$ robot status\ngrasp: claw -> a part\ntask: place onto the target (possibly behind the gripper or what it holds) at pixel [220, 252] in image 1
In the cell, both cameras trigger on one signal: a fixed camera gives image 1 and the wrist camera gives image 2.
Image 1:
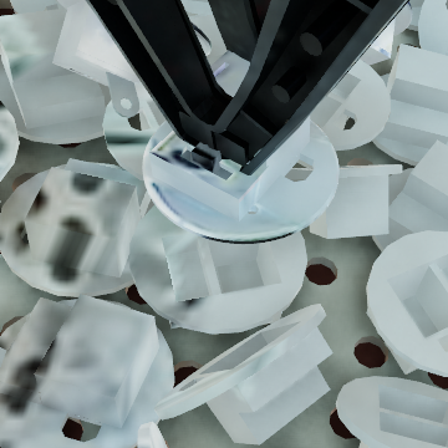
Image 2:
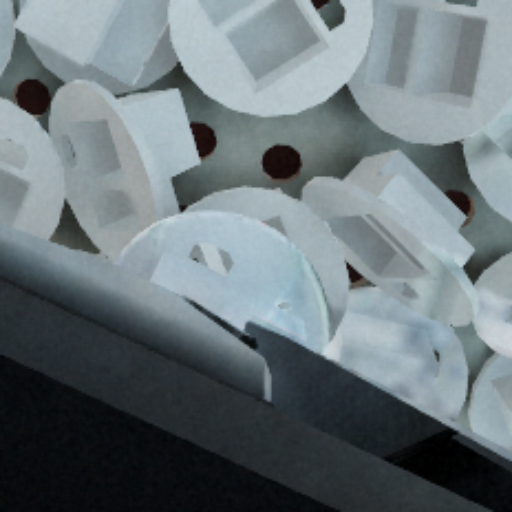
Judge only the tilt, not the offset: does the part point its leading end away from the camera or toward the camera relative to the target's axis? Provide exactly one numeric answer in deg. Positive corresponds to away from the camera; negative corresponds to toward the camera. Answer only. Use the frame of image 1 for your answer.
-1
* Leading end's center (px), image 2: [213, 314]
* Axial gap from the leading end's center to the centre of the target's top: 18.4 mm
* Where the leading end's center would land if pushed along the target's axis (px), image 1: [237, 232]
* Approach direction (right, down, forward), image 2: [0.10, -0.11, 0.99]
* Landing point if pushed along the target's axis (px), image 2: [219, 270]
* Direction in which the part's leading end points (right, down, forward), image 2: [0.12, -0.18, 0.98]
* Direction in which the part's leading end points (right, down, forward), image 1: [-0.17, 0.58, 0.80]
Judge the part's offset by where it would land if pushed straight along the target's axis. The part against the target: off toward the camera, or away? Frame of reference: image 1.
away
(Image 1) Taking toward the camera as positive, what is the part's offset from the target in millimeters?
-5.0 mm
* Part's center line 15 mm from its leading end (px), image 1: [243, 111]
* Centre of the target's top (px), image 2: [249, 285]
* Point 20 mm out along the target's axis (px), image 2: [249, 336]
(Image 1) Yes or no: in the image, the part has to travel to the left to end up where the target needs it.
Yes
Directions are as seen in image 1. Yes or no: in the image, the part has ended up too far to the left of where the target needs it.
No
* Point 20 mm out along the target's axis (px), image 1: [225, 187]
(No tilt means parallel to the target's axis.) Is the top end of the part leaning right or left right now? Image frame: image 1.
Left
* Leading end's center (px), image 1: [243, 173]
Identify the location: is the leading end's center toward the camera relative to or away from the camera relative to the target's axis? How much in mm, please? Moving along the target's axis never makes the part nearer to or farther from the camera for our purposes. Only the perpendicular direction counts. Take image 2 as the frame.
2.1 mm toward
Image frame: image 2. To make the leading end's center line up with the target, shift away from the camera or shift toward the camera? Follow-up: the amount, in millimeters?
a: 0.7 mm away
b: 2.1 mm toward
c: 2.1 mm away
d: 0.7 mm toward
c
